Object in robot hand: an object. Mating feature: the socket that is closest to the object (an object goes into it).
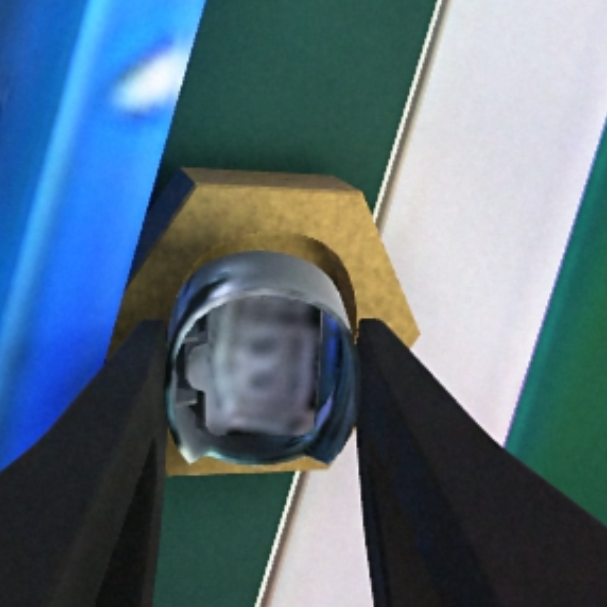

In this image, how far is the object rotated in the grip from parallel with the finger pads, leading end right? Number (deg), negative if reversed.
-3
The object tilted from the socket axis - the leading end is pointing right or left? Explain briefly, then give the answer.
Leading end at [257, 343]
10 mm back along its center line: [261, 380]
If it were straight, that would be at [277, 373]
The difference has a component of 15.5 px left
At about 7.47 px/mm, that's 15.5 / 7.47 = 2.1 mm
Its tail end leans asin(2.1 / 10) = 12° that way, so its leading end points right
So: Right
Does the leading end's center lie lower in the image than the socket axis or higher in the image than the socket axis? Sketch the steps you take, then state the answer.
Leading end at [257, 343], socket at [265, 334]
Gap along the axis ≈ 11.6 mm
Pushed straight in, it lands at [237, 314]
Its miss has a component of 22.2 px up in the image
Scale that way ≈ 6.19 px/mm
Offset = 22.2 / 6.19 = 3.6 mm
So: Higher
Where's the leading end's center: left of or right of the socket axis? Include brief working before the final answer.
Leading end at [257, 343], socket at [265, 334]
Gap along the axis ≈ 11.6 mm
Pushed straight in, it lands at [237, 314]
Its miss has a component of 28.6 px left
Scale that way ≈ 6.28 px/mm
Offset = 28.6 / 6.28 = 4.6 mm
So: Left
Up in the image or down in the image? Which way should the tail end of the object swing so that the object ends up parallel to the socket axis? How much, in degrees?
Up, 5°
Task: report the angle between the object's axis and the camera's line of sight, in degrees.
28°
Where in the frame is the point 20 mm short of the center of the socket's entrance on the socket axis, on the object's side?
[307, 390]
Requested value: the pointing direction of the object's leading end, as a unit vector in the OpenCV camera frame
[-0.04, -0.23, 0.97]
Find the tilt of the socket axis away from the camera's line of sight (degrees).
27°
